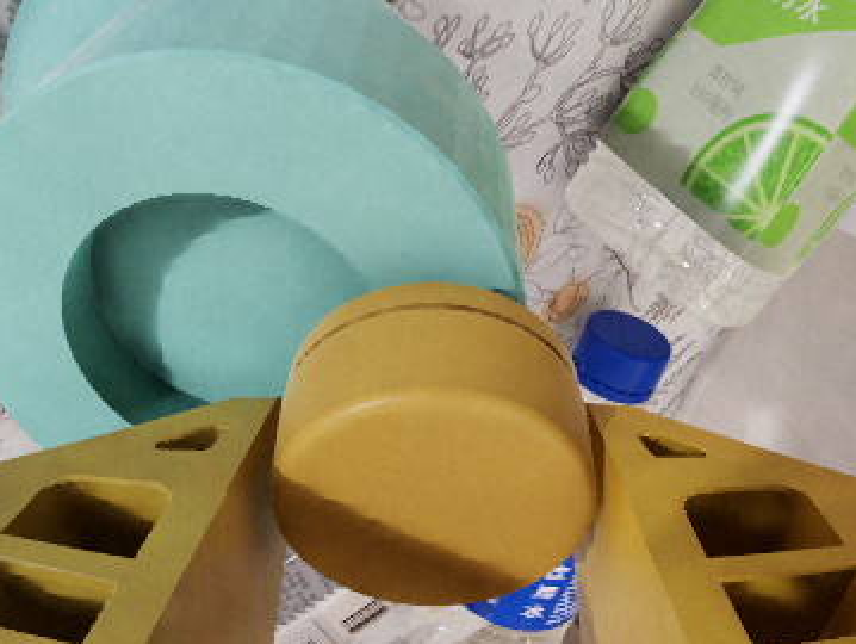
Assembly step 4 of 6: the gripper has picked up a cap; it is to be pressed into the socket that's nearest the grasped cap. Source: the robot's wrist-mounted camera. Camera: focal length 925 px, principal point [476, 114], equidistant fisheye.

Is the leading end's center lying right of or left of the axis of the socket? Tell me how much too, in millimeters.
22.7 mm right

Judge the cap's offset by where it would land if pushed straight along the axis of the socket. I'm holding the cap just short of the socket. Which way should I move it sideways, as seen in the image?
Left.

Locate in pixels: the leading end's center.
[433, 399]

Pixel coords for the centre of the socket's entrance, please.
[219, 343]

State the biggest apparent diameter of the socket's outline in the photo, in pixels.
337

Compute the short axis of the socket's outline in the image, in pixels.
258

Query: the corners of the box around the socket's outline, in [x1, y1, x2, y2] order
[61, 193, 388, 465]

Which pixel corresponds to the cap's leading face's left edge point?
[289, 374]

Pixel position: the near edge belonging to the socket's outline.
[236, 197]

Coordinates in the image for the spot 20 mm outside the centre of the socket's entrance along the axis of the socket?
[173, 478]

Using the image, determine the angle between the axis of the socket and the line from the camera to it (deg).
40

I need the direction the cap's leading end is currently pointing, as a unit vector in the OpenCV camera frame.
[-0.04, -0.40, 0.92]

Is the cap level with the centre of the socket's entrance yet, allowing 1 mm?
no

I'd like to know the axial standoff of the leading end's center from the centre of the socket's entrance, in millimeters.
3.1

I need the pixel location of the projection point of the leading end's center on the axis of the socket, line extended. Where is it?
[213, 361]

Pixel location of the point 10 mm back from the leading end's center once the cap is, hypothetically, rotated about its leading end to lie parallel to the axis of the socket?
[431, 467]
